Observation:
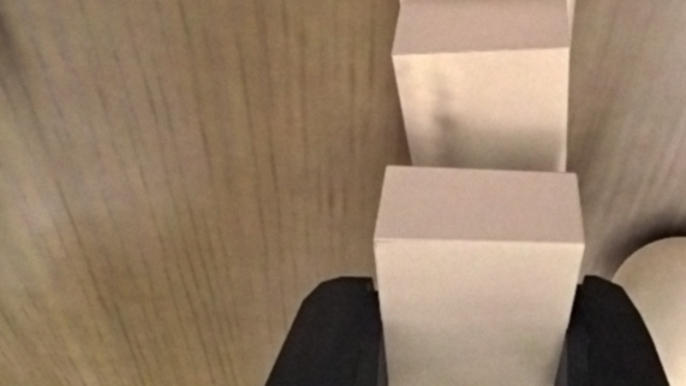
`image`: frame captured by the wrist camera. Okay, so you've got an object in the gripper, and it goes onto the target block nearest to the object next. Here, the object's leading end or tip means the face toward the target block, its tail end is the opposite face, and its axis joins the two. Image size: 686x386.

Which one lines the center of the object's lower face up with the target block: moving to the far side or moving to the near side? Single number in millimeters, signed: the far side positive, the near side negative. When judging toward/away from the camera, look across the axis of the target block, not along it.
-13

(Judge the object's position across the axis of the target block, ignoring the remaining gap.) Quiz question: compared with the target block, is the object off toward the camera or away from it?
Away from it

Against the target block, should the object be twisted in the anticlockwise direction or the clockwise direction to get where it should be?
anticlockwise

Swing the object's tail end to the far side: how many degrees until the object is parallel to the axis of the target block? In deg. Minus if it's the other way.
2.3

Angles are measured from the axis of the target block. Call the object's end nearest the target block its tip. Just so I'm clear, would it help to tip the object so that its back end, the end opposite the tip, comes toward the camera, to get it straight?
No

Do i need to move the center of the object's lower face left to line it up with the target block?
no
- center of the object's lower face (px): (475,284)
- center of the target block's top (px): (489,178)
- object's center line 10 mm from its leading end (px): (474,333)
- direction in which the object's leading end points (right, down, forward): [-0.01, -0.66, 0.75]
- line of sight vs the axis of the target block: 49.2°
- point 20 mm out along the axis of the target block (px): (491,271)
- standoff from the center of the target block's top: 14 mm
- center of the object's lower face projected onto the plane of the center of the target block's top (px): (476,223)
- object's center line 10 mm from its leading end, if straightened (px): (475,334)
